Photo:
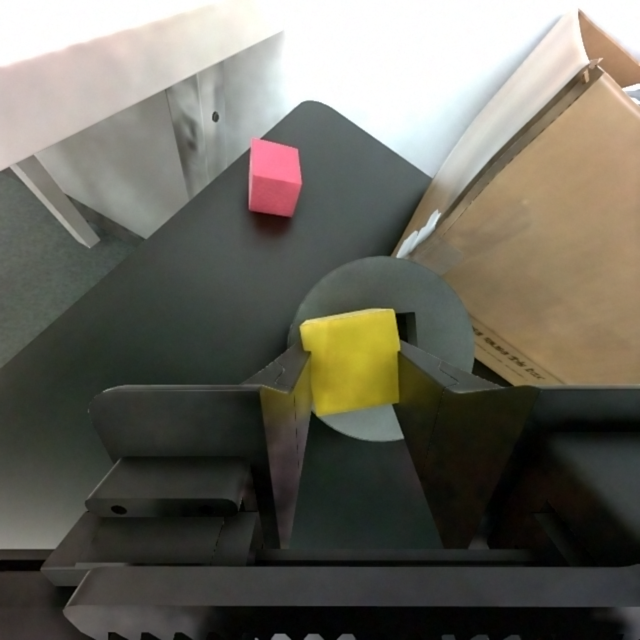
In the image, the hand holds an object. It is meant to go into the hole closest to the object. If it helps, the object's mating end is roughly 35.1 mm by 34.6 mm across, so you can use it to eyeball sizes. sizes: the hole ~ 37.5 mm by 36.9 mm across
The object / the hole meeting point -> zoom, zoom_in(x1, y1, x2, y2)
zoom_in(260, 180, 500, 420)
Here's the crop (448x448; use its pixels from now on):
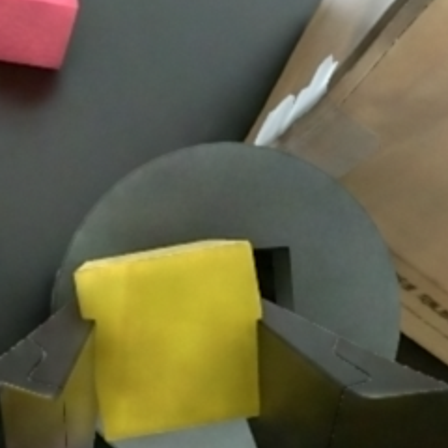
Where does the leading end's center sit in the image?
(158, 312)
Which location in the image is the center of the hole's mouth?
(227, 318)
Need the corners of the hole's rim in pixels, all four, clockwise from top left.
(154, 258), (289, 245), (300, 377), (166, 389)
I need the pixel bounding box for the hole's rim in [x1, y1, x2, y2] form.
[154, 245, 300, 389]
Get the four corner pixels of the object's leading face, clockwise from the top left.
(84, 262), (211, 239), (231, 362), (106, 384)
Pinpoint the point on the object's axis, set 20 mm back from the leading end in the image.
(166, 327)
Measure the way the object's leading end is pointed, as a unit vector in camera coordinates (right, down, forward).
[0.01, -0.06, 1.00]
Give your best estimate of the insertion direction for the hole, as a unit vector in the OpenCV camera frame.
[0.00, -0.04, 1.00]
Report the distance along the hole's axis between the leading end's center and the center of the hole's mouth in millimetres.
1.0 mm
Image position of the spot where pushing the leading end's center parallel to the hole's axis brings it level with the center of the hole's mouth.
(158, 312)
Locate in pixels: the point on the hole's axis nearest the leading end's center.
(228, 318)
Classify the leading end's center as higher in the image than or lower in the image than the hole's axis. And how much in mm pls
1.7 mm higher
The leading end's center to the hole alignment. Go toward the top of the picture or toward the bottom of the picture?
down
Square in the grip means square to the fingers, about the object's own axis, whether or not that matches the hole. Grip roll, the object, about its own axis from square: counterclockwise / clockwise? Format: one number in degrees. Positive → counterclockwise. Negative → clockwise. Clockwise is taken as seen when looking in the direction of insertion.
9.9
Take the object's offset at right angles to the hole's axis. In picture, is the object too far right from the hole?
No
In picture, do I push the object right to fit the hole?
Yes
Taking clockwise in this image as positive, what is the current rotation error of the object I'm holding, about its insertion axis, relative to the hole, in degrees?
-4.7°
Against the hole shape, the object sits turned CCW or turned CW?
CCW
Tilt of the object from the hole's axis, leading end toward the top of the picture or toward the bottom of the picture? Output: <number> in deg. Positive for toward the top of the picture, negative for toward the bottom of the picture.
1.0
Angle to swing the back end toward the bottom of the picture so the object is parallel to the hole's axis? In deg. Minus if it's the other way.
-1.0
